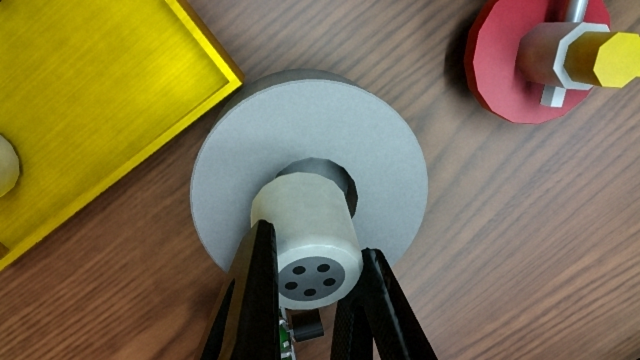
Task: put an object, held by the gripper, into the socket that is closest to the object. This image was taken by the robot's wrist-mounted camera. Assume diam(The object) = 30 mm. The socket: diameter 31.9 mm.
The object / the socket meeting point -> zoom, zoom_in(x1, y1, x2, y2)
zoom_in(160, 60, 380, 280)
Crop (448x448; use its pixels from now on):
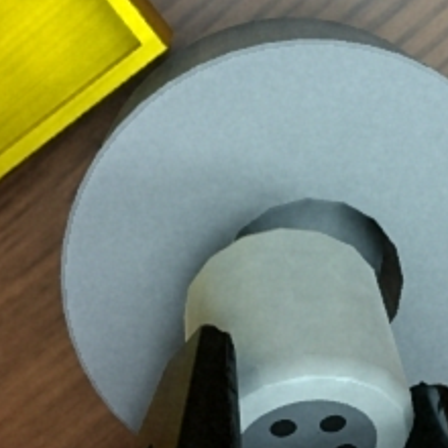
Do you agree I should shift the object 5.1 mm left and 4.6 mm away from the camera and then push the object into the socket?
No. That move goes the wrong way. Tilt the object's back end 19° towards the camera, pivoting on its leading end. Move the object 5.1 mm right and 4.6 mm away from the camera. Then push it straight in.
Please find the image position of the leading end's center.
(281, 295)
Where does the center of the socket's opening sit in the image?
(311, 287)
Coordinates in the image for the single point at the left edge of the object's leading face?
(190, 314)
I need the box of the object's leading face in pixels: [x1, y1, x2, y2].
[189, 223, 370, 359]
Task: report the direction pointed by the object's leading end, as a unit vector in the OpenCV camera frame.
[-0.15, -0.63, 0.77]
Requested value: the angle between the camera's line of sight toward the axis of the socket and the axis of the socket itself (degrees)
23°
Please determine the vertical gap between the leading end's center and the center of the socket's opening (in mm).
11.0 mm
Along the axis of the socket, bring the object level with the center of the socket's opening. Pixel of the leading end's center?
(276, 270)
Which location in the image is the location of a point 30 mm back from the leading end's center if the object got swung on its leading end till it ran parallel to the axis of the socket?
(297, 389)
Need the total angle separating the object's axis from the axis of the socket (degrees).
19°
